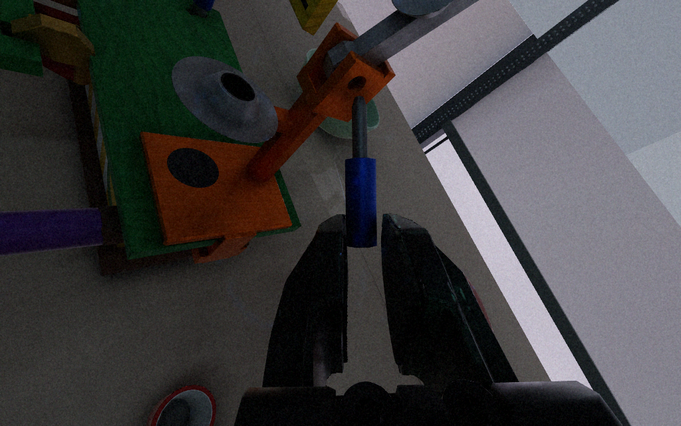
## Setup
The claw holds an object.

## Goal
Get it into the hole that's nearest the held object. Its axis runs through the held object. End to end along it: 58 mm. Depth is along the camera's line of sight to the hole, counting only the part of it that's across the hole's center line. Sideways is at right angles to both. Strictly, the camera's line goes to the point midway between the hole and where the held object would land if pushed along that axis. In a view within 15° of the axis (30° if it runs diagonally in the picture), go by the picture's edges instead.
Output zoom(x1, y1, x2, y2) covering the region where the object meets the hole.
zoom(310, 50, 440, 180)
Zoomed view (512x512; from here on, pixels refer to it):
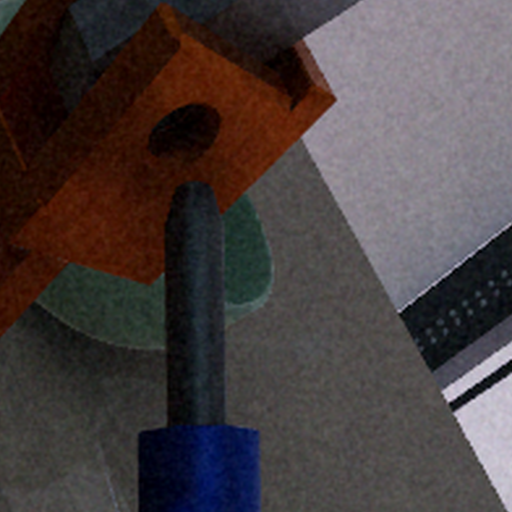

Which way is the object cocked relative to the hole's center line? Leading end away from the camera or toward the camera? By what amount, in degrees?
9° toward

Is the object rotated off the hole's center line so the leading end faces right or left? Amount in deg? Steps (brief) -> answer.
Leading end at (193, 186)
30 mm back along its center line: (197, 490)
If it were straight, that would be at (318, 445)
The difference has a component of 131.4 px left
At about 10.48 px/mm, that's 131.4 / 10.48 = 12.5 mm
Its back end leans asin(12.5 / 30) = 25° that way, so its leading end points right
So: 25° right

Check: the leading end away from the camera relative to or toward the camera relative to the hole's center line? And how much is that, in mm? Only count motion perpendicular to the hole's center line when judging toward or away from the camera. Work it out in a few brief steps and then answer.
Leading end at (193, 186), hole at (181, 137)
Gap along the axis ≈ 3.0 mm
Pushed straight in, it lands at (182, 163)
Its miss has a component of 22.5 px away from the camera
Scale that way ≈ 6.28 px/mm
Offset = 22.5 / 6.28 = 3.6 mm
So: 3.6 mm away

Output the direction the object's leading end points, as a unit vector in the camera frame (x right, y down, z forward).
[-0.02, -1.00, -0.04]

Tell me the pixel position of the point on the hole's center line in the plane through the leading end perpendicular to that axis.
(193, 161)
